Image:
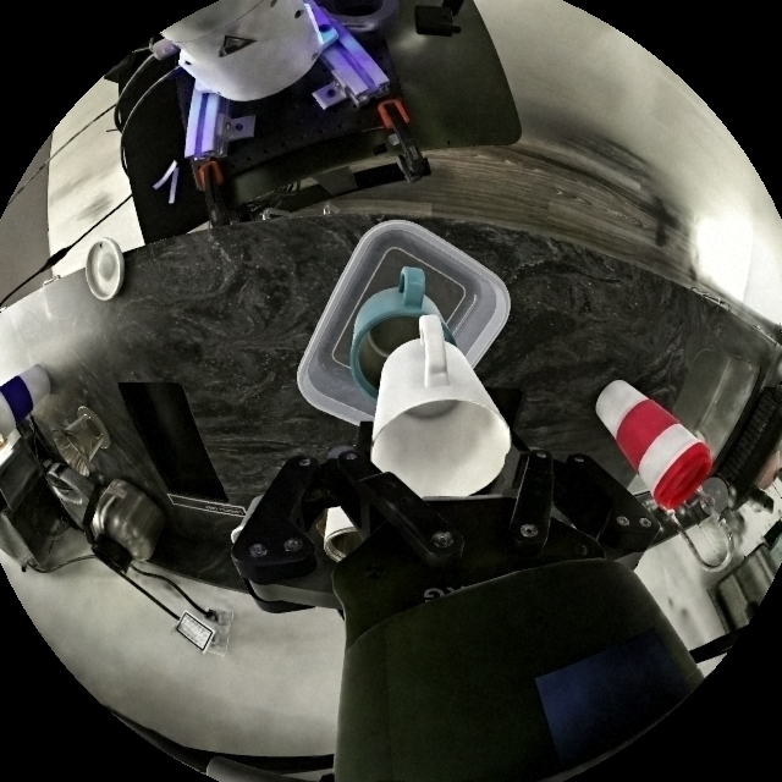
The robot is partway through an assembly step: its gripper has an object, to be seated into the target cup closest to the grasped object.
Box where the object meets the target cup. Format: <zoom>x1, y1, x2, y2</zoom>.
<zoom>300, 250, 550, 500</zoom>
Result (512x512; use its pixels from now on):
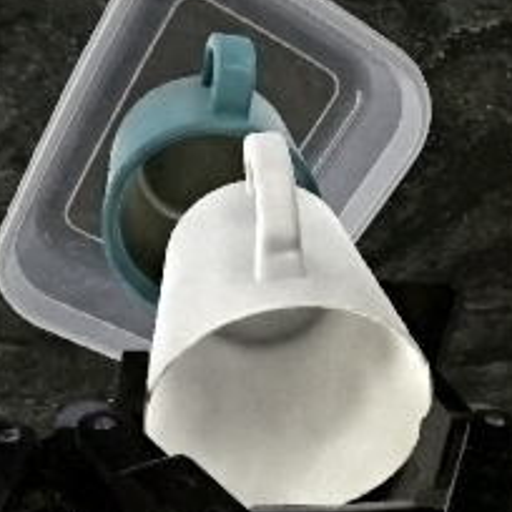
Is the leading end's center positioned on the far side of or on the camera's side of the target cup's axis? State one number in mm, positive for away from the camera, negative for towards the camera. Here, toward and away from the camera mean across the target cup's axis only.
+12
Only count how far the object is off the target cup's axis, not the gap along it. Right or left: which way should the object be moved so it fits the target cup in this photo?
left
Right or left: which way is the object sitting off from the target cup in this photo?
right
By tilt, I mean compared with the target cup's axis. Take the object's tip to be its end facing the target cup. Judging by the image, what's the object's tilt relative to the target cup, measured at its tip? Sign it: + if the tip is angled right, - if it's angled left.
2°
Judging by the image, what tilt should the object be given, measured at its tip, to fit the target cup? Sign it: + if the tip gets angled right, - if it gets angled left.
-2°
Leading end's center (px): [257, 264]
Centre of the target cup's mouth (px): [214, 231]
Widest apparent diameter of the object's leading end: 182 px
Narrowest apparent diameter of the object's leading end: 159 px
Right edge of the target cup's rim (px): [314, 208]
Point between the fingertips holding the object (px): [273, 371]
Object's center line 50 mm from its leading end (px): [275, 349]
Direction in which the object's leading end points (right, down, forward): [0.00, -0.51, 0.86]
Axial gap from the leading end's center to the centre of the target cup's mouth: 10 mm
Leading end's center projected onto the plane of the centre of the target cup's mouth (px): [253, 251]
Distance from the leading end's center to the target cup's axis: 17 mm
